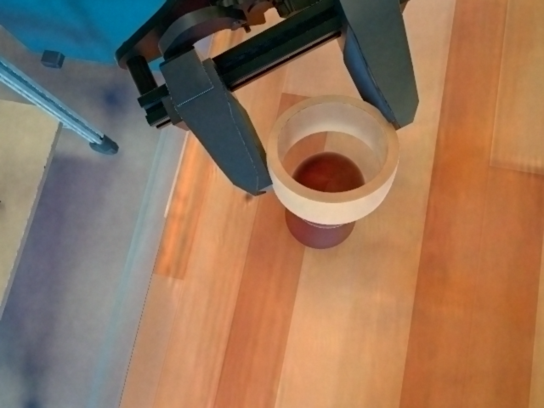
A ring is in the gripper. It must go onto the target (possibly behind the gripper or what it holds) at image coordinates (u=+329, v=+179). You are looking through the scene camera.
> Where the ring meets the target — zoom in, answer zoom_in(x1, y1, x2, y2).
zoom_in(230, 50, 430, 250)
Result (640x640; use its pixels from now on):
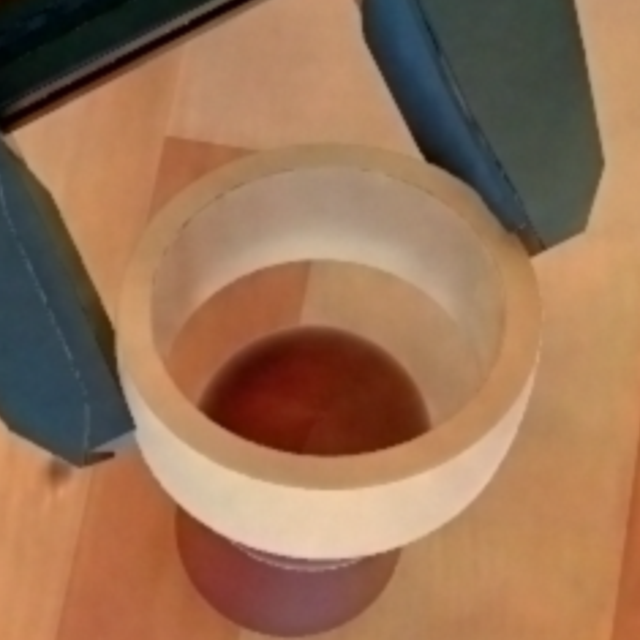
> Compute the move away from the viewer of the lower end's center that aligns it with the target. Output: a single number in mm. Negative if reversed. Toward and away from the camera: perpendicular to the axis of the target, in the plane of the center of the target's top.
-0.4
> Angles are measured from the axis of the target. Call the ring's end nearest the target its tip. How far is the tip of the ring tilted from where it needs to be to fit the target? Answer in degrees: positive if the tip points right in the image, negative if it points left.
+5°
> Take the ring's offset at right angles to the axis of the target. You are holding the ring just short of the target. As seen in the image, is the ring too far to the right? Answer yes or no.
No
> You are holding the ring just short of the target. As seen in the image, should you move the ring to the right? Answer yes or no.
Yes
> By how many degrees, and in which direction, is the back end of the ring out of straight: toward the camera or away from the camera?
15°, away from the camera
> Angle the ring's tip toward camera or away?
away
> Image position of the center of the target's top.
[318, 414]
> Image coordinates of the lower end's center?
[319, 386]
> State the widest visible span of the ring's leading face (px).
387
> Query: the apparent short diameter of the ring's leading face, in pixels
327
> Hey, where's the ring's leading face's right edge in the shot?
[514, 424]
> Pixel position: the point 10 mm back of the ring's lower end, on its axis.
[323, 333]
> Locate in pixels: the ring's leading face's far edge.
[362, 237]
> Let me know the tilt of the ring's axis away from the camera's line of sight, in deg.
32
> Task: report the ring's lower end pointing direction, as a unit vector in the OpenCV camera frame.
[0.09, 0.46, 0.88]
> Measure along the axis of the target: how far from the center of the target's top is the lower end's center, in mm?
9.8 mm
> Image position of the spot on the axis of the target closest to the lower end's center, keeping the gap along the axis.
[324, 391]
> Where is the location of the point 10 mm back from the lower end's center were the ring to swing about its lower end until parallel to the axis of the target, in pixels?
[326, 358]
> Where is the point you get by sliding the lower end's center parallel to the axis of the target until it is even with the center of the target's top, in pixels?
[313, 410]
